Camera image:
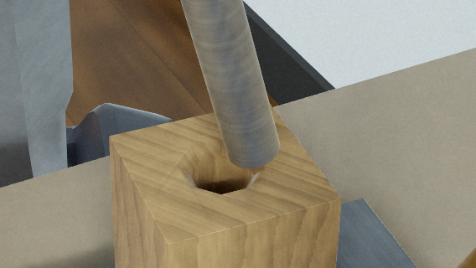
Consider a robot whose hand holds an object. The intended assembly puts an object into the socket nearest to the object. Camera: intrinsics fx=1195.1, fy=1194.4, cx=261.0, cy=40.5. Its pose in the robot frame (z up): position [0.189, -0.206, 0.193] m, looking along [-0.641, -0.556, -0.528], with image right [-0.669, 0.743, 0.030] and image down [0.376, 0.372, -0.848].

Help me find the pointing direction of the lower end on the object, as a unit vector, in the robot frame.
[-0.24, 0.08, -0.97]
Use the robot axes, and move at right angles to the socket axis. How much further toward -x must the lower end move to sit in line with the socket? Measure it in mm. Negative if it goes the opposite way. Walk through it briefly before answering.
Move to the right ≈ -5.2 mm, along [-0.67, 0.74, 0.00]
Move away from the viewer ≈ 6.9 mm, along [-0.74, -0.67, 0.00]
x: -5.2 × -0.67 + 6.9 × -0.74 = -1.6 mm
Final answer: 1.6
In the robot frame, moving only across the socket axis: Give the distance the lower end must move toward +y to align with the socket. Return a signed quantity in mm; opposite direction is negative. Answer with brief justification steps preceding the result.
Move to the right ≈ -5.2 mm, along [-0.67, 0.74, 0.00]
Move away from the viewer ≈ 6.9 mm, along [-0.74, -0.67, 0.00]
y: -5.2 × 0.74 + 6.9 × -0.67 = -8.5 mm
Final answer: -8.5
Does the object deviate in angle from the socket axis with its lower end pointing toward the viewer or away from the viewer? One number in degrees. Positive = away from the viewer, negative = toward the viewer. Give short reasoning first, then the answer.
If it were straight, the object would be seen about 53° from end-on
It's seen about 46° from end-on
Its rear end leans 53 - 46 = 7° toward the viewer, so its lower end points away from the viewer
Final answer: 7
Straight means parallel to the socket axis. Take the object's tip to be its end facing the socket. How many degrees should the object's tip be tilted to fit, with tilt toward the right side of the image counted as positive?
-13°
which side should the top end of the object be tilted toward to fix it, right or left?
right
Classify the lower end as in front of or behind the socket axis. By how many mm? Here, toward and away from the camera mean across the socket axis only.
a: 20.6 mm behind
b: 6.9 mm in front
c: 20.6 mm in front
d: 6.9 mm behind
b
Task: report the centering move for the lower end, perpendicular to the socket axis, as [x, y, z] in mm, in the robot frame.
[-1.6, -8.5, 0.0]
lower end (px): [254, 151]
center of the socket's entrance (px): [221, 165]
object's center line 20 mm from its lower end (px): [227, 57]
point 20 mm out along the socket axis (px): [223, 65]
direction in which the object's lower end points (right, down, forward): [0.19, 0.76, 0.62]
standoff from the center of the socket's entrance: 8.3 mm
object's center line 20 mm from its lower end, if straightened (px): [258, 44]
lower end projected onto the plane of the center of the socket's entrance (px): [253, 192]
